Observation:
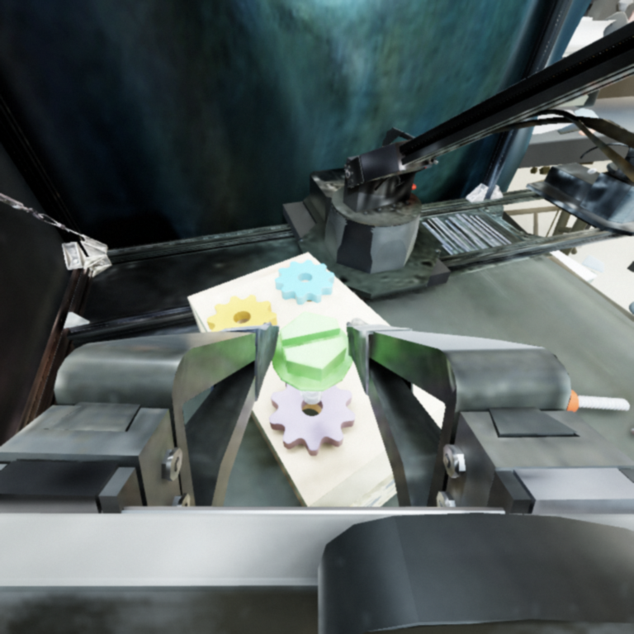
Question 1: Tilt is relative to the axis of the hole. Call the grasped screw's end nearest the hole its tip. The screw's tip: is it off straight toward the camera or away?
Away, by 9°.

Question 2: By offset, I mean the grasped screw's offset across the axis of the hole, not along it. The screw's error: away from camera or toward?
Toward the camera.

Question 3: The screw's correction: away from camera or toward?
Away from the camera.
